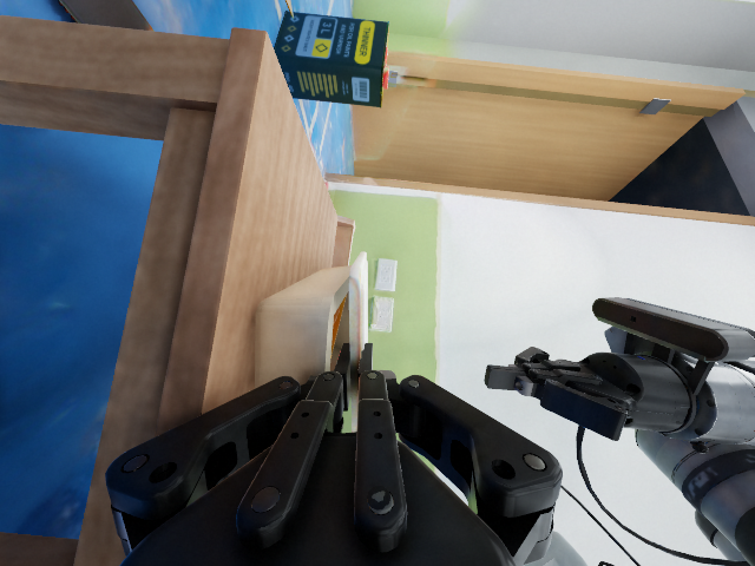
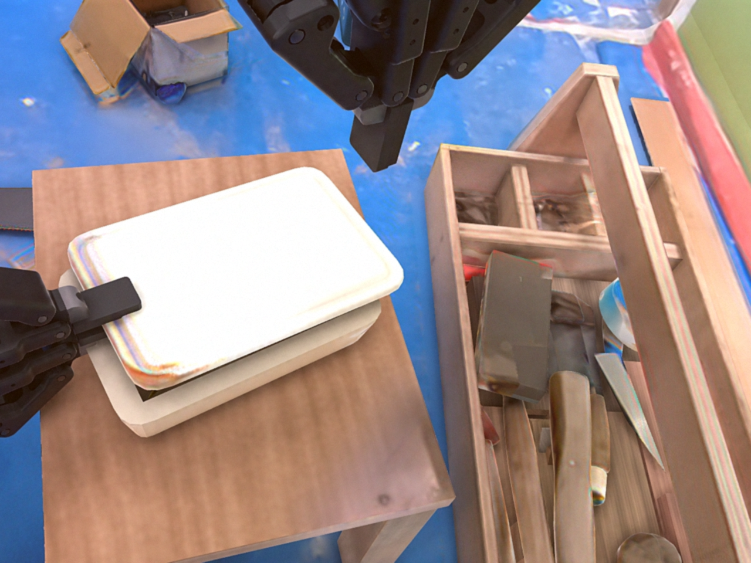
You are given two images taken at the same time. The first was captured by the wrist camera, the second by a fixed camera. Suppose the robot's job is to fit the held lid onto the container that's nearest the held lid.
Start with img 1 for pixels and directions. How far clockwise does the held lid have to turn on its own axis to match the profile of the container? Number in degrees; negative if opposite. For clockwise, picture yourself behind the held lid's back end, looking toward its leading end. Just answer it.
0.5

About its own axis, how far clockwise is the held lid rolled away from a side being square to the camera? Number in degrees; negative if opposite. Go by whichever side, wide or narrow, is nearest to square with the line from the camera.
-20.2

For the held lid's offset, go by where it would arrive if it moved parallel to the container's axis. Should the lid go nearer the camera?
Yes

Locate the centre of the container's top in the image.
(345, 338)

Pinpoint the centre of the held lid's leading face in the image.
(358, 322)

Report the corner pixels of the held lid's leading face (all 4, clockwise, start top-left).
(361, 250), (362, 342), (352, 468), (348, 271)

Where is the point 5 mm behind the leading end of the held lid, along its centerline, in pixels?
(363, 322)

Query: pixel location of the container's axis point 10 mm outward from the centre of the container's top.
(357, 339)

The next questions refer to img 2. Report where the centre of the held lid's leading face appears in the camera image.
(241, 265)

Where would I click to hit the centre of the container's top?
(225, 294)

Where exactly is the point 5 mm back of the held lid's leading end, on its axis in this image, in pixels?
(241, 260)

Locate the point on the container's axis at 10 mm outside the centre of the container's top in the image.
(226, 285)

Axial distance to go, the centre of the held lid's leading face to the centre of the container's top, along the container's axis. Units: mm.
8.9 mm

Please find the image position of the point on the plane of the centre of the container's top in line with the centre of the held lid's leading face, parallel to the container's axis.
(240, 273)

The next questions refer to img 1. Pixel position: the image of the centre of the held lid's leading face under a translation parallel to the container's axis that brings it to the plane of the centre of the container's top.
(348, 321)

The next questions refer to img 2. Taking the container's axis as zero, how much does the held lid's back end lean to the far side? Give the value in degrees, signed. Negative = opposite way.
6.0

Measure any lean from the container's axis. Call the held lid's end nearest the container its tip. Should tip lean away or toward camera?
away

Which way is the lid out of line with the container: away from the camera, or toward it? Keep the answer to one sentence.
It is out of line away from the camera.

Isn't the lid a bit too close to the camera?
No
